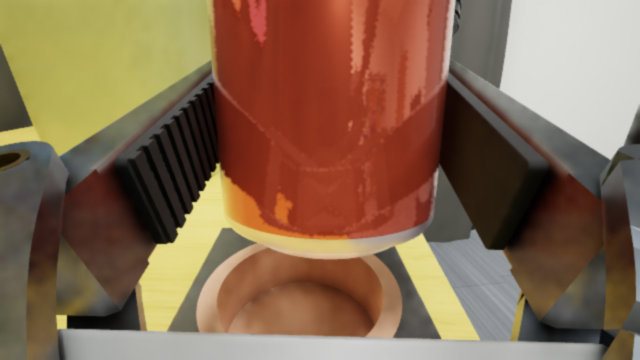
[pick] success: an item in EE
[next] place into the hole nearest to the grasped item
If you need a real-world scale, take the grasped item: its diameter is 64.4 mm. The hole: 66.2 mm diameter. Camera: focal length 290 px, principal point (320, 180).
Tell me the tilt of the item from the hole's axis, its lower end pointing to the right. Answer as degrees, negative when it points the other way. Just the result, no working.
0
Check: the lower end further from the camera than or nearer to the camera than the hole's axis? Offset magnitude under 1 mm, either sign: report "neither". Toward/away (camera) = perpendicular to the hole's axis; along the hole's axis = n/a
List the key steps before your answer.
Lower end at (327, 224), hole at (301, 286)
Gap along the axis ≈ 35.4 mm
Pushed straight in, it lands at (325, 307)
Its miss has a component of 22.1 px nearer to the camera
Scale that way ≈ 1.86 px/mm
Offset = 22.1 / 1.86 = 11.9 mm
Final answer: nearer
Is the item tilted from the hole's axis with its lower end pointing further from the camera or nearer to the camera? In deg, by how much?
7° nearer
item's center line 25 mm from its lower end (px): (328, 148)
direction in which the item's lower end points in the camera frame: [-0.01, 0.97, 0.23]
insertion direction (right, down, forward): [-0.01, 0.94, 0.35]
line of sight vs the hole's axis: 49°
